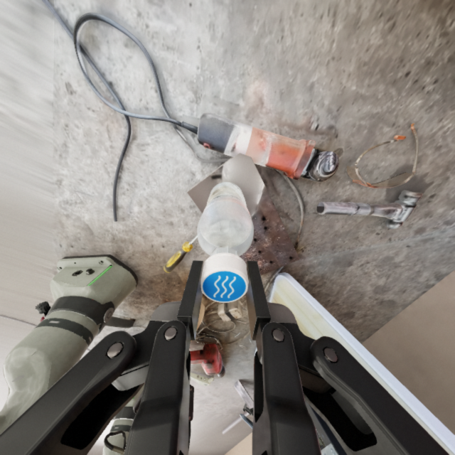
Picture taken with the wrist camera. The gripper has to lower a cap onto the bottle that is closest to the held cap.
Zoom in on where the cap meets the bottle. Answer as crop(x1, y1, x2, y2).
crop(180, 210, 280, 310)
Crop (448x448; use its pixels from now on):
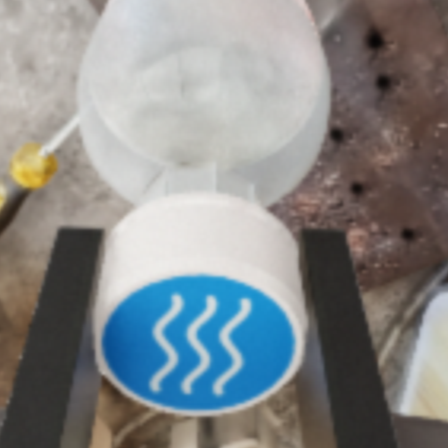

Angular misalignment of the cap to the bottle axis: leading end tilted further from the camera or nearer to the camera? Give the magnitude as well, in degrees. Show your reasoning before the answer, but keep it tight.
Leading end at [200, 274]
10 mm back along its center line: [199, 324]
If it were straight, that would be at [199, 324]
The difference has a component of 0.1 px further from the camera
At about 5.08 px/mm, that's 0.1 / 5.08 = 0.0 mm
Its tail end leans asin(0.0 / 10) = 0° that way
Answer: 0°

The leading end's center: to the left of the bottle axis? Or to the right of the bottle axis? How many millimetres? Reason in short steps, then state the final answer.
Leading end at [200, 274], bottle at [199, 240]
Gap along the axis ≈ 27.6 mm
Pushed straight on, it lands at [202, 172]
Its miss has a component of 1.5 px to the right
Scale that way ≈ 5.04 px/mm
Offset = 1.5 / 5.04 = 0.3 mm
Answer: right, 0.3 mm

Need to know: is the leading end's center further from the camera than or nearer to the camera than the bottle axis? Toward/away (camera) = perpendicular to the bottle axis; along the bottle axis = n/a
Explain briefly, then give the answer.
Leading end at [200, 274], bottle at [199, 240]
Gap along the axis ≈ 27.6 mm
Pushed straight on, it lands at [202, 172]
Its miss has a component of 68.5 px nearer to the camera
Scale that way ≈ 4.05 px/mm
Offset = 68.5 / 4.05 = 16.9 mm
Answer: nearer
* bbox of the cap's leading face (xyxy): [98, 192, 302, 346]
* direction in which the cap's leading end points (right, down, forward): [0.00, -0.46, 0.89]
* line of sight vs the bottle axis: 41°
